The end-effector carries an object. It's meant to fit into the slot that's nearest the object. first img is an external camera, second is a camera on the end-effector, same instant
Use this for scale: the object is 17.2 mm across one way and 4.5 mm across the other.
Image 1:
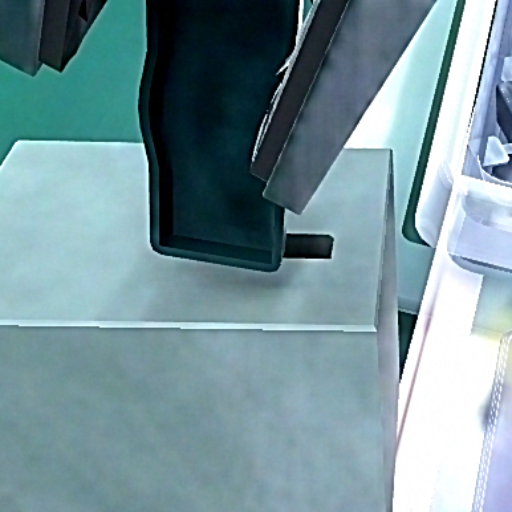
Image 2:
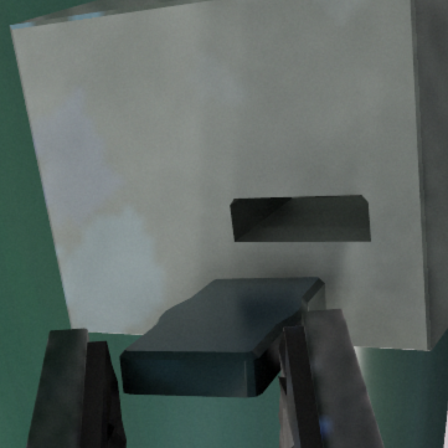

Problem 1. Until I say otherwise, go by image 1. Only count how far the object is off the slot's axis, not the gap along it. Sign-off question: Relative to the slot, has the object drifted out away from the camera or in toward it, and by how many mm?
In toward the camera, 8 mm
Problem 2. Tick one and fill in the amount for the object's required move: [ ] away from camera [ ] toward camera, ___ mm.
Away from camera, 8 mm
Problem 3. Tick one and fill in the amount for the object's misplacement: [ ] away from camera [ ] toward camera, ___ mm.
Toward camera, 8 mm
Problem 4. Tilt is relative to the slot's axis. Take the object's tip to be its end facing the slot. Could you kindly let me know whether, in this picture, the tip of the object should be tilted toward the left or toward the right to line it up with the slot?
The tip should be tilted toward the right.
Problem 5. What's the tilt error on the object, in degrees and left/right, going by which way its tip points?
10.4° left
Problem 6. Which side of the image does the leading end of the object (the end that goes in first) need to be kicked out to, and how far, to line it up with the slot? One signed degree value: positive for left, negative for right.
-10.4°
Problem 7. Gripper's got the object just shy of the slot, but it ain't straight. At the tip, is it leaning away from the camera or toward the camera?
Toward
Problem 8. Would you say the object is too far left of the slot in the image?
Yes
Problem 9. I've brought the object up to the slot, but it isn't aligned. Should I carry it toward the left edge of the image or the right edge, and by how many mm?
The right edge, 5 mm
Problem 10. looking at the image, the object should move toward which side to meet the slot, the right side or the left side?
the right side
